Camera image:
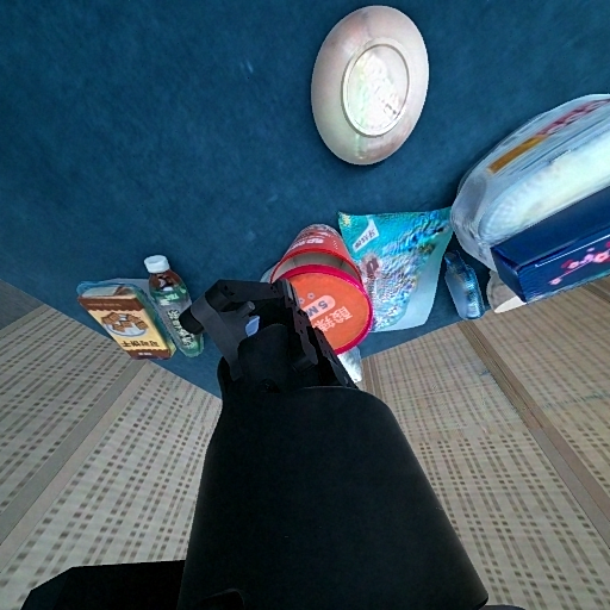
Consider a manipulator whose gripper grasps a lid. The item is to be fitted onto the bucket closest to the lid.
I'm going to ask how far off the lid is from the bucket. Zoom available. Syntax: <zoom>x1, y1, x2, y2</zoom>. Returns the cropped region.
<zoom>210, 190, 380, 360</zoom>
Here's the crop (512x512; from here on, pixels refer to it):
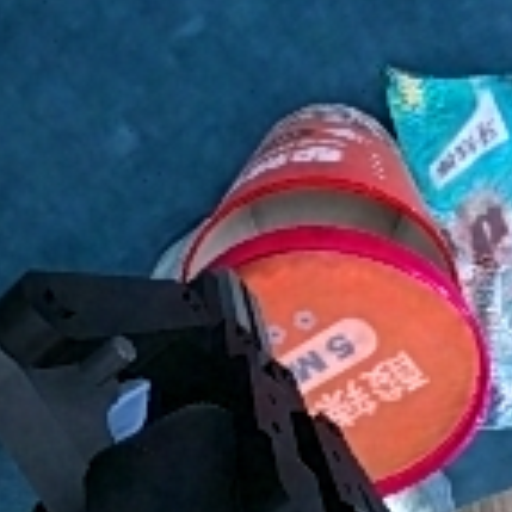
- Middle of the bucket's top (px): (317, 315)
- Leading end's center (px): (321, 369)
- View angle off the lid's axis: 41 deg
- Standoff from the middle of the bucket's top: 0.0231 m
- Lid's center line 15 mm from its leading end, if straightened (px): (320, 397)
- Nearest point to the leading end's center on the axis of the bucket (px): (314, 352)
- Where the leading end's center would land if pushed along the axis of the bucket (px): (323, 332)
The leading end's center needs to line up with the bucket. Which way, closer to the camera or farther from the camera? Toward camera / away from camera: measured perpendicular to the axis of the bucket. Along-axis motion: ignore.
Closer
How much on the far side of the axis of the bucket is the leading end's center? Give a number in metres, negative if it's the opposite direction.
0.0079
